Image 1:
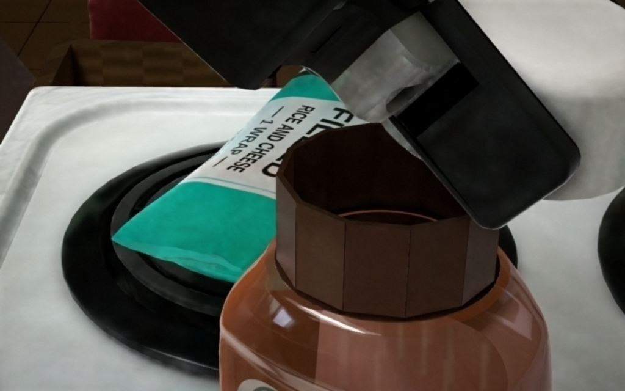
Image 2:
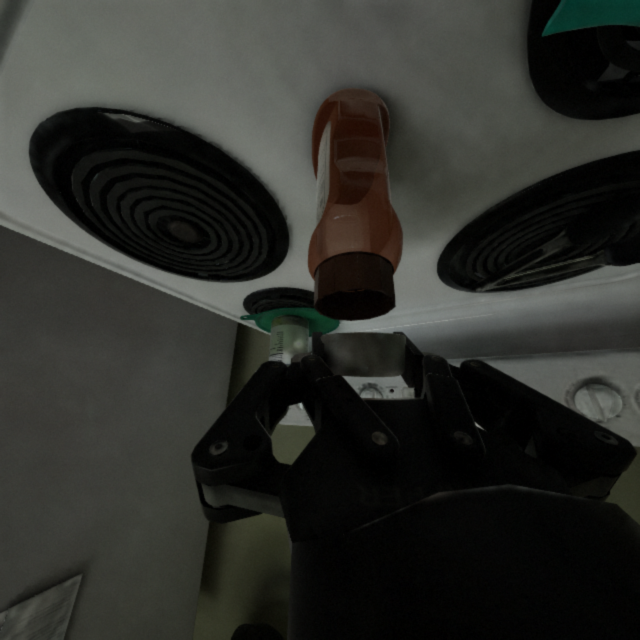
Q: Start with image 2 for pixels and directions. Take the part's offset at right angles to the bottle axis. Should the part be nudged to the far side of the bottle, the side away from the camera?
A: No
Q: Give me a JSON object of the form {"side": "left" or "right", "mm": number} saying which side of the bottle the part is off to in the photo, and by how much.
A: {"side": "right", "mm": 4}
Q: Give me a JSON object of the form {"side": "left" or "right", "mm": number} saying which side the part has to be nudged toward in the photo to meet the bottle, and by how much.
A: {"side": "left", "mm": 4}
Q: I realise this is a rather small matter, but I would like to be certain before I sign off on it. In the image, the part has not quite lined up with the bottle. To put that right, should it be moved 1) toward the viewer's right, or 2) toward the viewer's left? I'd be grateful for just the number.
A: 2
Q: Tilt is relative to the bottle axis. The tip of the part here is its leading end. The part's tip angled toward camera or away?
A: toward
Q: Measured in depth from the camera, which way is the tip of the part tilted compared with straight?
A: Toward the camera
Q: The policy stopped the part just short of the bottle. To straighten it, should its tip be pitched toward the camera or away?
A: Its tip should be pitched away from the camera.
